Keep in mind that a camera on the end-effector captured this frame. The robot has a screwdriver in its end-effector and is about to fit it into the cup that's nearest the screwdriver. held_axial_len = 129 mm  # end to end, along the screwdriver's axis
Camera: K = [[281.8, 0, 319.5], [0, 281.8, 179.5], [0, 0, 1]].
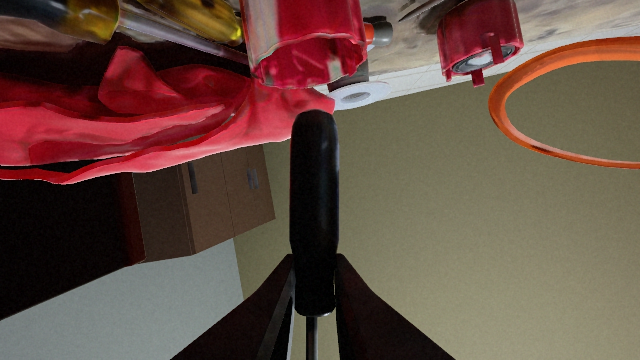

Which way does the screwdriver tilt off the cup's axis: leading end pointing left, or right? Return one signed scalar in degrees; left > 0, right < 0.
-10

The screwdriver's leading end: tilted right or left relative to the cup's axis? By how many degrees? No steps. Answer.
right, 10°

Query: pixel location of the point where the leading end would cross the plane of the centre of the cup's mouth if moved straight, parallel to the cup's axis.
[306, 67]

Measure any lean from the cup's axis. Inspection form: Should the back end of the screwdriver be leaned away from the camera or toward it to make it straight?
The back end should be leaned 6° away from the camera.

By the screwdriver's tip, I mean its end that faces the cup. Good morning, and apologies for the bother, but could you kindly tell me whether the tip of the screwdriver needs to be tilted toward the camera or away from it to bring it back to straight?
Toward

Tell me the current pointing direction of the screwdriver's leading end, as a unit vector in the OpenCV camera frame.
[0.00, -0.99, 0.12]

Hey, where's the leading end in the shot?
[314, 112]

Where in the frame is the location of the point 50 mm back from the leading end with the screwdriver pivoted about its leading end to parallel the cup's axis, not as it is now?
[335, 227]

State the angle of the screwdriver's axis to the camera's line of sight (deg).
69°

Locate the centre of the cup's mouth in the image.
[310, 66]

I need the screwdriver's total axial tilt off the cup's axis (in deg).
12°
